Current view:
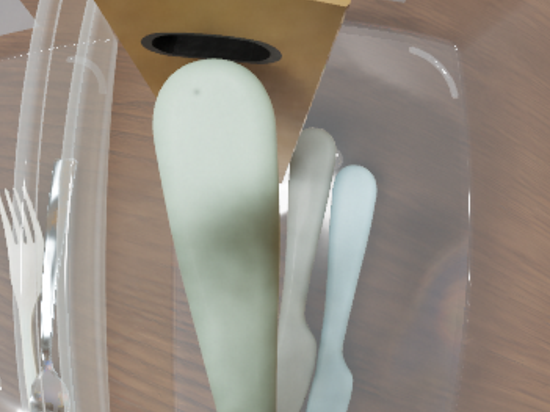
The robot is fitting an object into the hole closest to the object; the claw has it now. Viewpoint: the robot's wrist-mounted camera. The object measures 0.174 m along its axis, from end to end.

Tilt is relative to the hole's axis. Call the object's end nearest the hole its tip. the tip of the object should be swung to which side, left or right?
right
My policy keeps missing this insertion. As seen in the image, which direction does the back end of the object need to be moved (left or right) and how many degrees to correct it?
Left, 17 degrees
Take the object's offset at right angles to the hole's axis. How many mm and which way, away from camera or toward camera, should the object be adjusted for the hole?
2.1 mm away from the camera.
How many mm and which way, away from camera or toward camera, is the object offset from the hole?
2.1 mm toward the camera.
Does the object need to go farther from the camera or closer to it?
Farther from the camera, by 2.1 mm.
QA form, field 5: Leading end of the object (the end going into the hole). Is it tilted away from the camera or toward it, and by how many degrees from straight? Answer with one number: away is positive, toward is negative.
-8°
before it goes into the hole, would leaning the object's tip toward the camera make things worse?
yes
